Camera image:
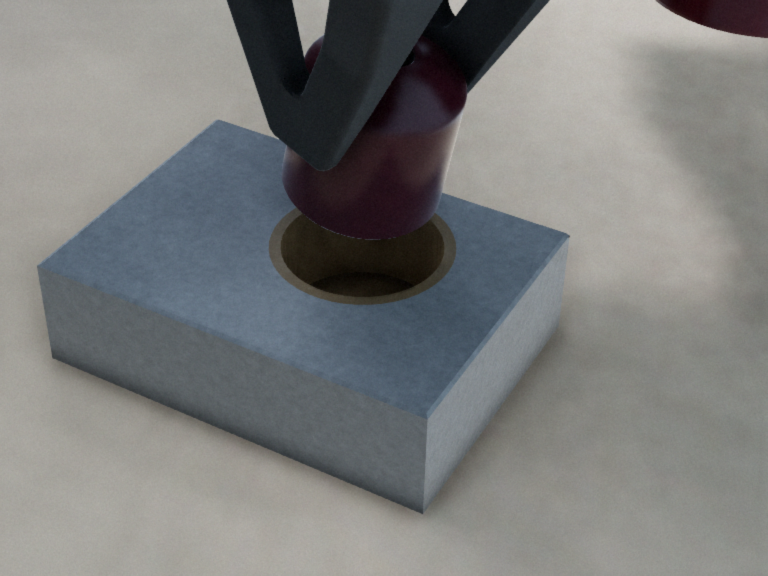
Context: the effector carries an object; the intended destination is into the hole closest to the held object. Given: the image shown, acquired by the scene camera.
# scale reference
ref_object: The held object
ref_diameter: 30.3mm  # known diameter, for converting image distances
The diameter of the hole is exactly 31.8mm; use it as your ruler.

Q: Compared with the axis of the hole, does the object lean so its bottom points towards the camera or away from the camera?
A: away

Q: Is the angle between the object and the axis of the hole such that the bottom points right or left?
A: left

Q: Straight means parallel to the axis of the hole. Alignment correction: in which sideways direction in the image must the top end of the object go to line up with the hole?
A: Left

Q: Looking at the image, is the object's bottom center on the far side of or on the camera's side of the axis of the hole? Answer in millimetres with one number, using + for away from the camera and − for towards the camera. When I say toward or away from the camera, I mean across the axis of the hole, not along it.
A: +0.5

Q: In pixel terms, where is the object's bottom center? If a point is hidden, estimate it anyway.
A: [361, 181]

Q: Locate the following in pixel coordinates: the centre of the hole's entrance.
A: [362, 245]

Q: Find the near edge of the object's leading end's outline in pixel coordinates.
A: [358, 239]

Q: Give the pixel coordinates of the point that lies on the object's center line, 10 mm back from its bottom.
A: [370, 143]

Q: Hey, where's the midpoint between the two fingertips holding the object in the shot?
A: [366, 119]

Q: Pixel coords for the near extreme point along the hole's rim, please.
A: [362, 297]

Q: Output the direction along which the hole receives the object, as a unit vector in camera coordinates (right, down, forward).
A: [-0.02, 0.78, 0.63]

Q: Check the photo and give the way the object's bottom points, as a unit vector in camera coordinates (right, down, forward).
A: [-0.18, 0.66, 0.73]

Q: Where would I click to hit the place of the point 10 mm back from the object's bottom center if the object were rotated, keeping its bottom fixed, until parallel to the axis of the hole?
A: [361, 137]

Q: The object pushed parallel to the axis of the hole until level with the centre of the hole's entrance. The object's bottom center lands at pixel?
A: [360, 243]
